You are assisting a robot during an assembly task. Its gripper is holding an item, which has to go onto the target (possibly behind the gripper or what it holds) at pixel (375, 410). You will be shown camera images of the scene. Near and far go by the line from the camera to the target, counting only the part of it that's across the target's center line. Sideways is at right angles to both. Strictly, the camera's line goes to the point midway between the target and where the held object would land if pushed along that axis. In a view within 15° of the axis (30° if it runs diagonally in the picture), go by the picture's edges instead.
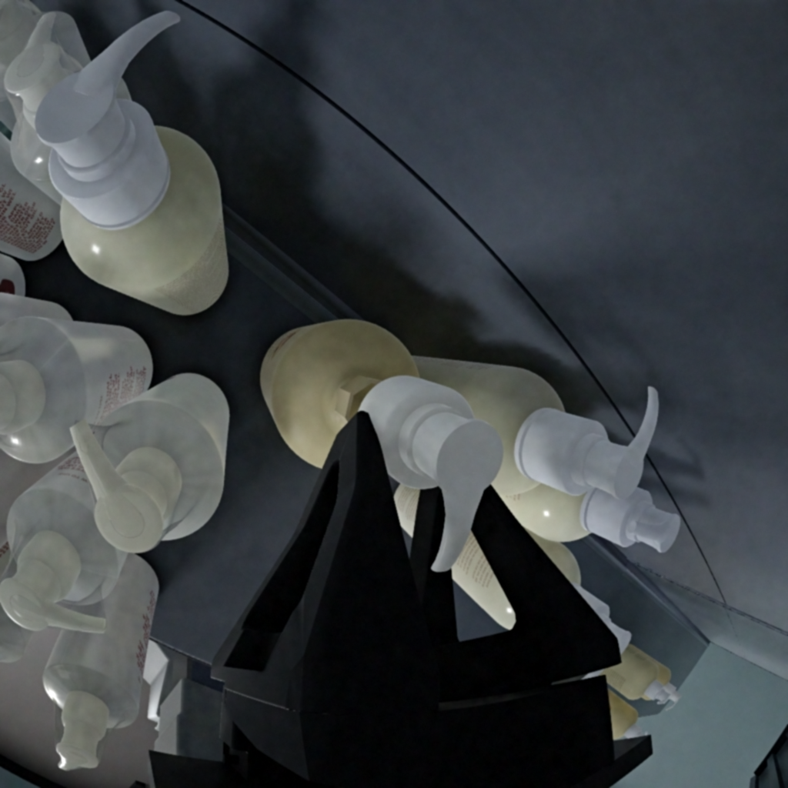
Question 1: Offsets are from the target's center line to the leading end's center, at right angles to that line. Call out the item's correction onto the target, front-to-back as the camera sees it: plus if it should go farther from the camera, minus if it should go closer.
+1.8 mm
